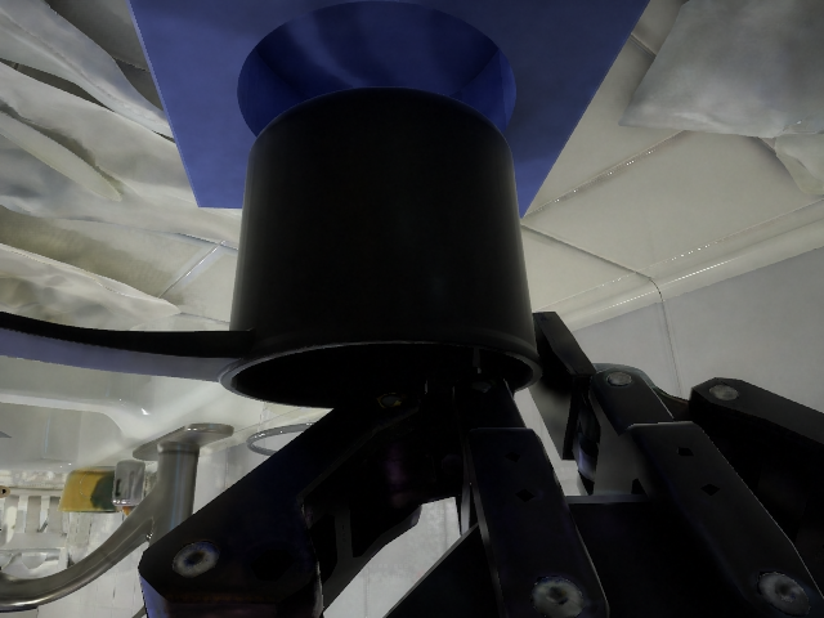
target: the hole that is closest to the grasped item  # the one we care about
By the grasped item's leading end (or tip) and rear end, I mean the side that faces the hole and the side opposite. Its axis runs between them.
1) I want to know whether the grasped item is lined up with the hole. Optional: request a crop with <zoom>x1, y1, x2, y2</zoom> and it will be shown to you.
<zoom>110, 0, 620, 510</zoom>
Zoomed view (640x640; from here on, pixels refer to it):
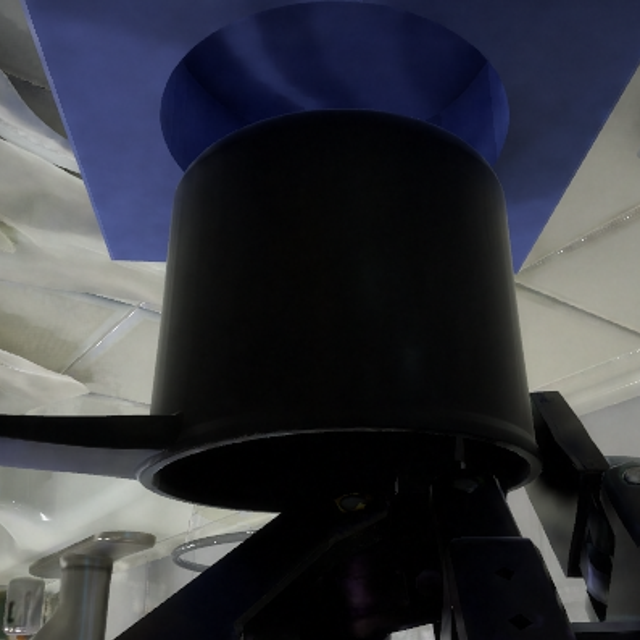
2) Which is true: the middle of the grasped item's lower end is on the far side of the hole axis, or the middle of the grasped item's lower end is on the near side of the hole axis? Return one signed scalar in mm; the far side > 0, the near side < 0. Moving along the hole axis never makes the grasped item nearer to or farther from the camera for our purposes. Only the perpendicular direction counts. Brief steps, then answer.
Leading end at [339, 203], hole at [337, 139]
Gap along the axis ≈ 11.8 mm
Pushed straight in, it lands at [338, 158]
Its miss has a component of 19.1 px to the far side
Scale that way ≈ 2.89 px/mm
Offset = 19.1 / 2.89 = 6.6 mm
Final answer: 6.6
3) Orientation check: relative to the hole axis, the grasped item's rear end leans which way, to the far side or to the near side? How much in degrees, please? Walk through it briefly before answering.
Leading end at [339, 203]
50 mm back along its center line: [346, 423]
If it were straight, that would be at [343, 421]
The difference has a component of 2.6 px to the far side
At about 1.62 px/mm, that's 2.6 / 1.62 = 1.6 mm
Its rear end leans asin(1.6 / 50) = 2° that way, so its leading end points to the near side
Final answer: far side, 2°
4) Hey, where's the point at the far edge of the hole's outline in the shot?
[339, 231]
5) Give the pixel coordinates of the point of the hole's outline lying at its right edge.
[507, 138]
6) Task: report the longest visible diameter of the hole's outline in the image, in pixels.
348 px
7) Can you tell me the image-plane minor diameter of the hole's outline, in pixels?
228 px
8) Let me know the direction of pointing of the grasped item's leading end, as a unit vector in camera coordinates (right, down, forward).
[-0.05, -0.94, 0.33]
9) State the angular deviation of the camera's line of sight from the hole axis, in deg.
52°
